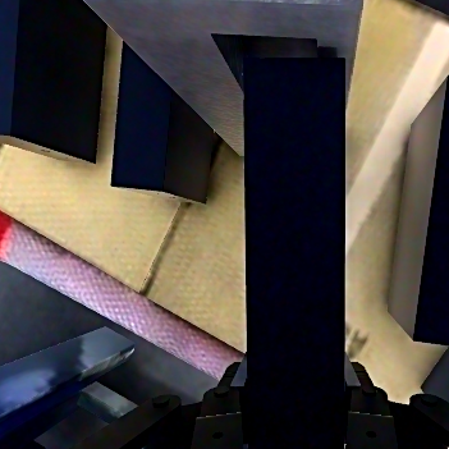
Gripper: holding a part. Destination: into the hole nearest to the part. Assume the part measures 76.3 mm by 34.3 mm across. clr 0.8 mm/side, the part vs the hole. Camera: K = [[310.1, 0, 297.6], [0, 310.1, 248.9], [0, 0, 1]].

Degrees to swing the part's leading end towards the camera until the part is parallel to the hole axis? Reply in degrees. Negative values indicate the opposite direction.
0
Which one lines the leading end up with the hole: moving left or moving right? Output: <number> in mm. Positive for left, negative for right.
+6.9
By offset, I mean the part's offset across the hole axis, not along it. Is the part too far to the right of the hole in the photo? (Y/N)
Y
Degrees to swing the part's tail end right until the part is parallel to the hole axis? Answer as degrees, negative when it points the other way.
-7
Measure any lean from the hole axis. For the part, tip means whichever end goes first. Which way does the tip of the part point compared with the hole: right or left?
Left
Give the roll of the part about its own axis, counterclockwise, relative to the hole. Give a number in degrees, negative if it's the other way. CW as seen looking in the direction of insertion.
-6
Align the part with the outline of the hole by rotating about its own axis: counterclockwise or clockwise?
counterclockwise
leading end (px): (294, 104)
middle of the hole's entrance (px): (280, 92)
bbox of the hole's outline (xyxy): [209, 33, 321, 127]
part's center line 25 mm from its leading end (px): (294, 160)
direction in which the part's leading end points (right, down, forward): [-0.01, -1.00, -0.05]
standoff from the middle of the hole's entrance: 4.8 mm
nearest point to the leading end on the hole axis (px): (279, 103)
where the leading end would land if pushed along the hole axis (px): (295, 94)
